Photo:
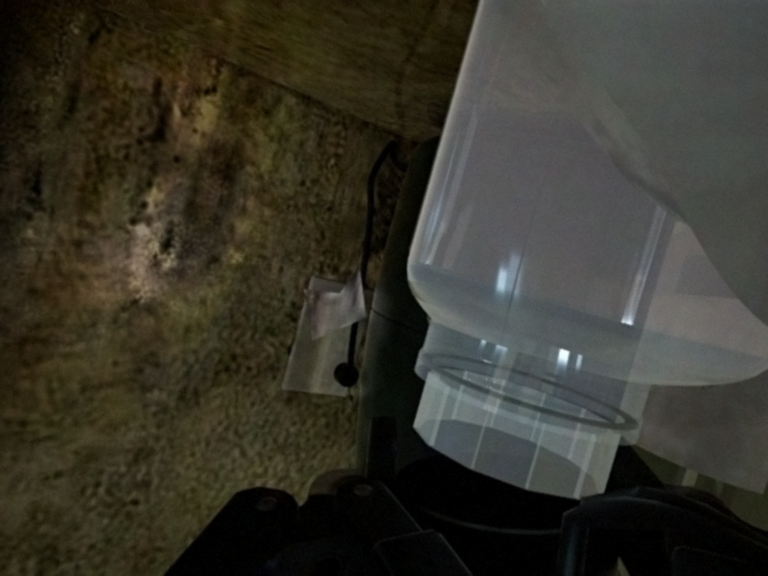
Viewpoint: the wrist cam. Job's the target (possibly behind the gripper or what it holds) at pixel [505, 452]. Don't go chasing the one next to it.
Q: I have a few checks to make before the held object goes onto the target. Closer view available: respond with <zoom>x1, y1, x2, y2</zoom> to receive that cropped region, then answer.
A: <zoom>370, 246, 700, 576</zoom>
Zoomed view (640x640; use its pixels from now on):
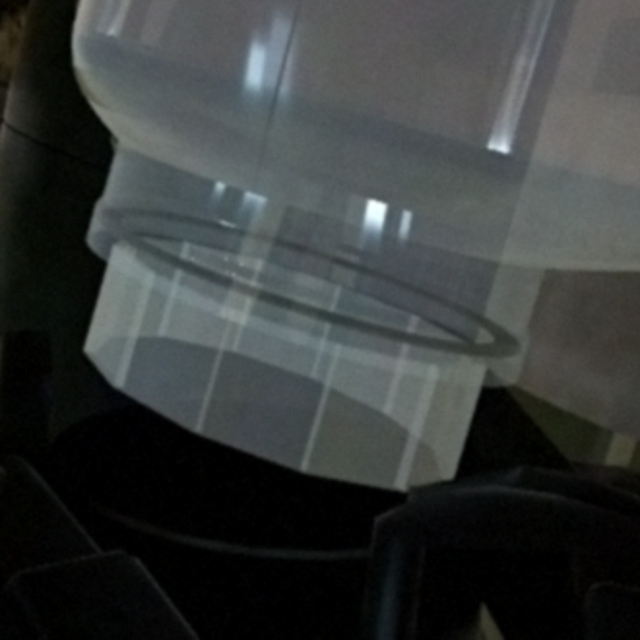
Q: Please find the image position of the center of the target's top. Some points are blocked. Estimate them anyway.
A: [262, 401]
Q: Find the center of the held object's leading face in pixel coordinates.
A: [255, 464]
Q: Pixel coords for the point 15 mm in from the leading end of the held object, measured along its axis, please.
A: [252, 578]
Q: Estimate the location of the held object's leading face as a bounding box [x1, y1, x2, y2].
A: [44, 398, 485, 560]
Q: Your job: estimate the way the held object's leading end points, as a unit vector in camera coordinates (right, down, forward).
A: [0.02, -1.00, -0.02]
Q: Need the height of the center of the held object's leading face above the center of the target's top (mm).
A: 7.5 mm
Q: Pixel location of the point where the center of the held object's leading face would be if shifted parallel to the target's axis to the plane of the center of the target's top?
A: [271, 409]
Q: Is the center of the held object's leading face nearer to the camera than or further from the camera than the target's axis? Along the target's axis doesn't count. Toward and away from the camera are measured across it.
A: Nearer
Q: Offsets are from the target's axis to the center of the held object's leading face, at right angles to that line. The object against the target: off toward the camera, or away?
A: toward the camera
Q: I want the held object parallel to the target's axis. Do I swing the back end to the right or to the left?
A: Left
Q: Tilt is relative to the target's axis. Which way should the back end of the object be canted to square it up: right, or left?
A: It should be canted left.
